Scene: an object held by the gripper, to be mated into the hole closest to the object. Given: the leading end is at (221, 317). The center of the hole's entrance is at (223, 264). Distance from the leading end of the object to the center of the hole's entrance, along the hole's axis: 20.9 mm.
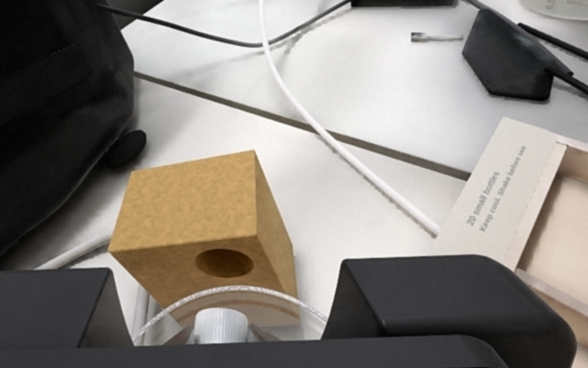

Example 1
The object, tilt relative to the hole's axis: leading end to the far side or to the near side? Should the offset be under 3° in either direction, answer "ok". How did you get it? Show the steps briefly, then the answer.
Leading end at (221, 317)
10 mm back along its center line: (220, 346)
If it were straight, that would be at (220, 346)
The difference has a component of 0.1 px to the far side
At about 0.91 px/mm, that's 0.1 / 0.91 = 0.1 mm
Its back end leans asin(0.1 / 10) = 1° that way, so its leading end points to the near side
Answer: ok
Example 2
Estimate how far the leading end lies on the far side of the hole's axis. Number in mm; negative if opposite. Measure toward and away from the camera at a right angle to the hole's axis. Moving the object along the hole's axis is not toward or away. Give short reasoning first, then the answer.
Leading end at (221, 317), hole at (223, 264)
Gap along the axis ≈ 20.9 mm
Pushed straight in, it lands at (224, 266)
Its miss has a component of 1.9 px to the far side
Scale that way ≈ 1.09 px/mm
Offset = 1.9 / 1.09 = 1.7 mm
Answer: 1.7
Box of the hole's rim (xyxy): [194, 248, 253, 277]
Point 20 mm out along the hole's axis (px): (221, 313)
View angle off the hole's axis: 64°
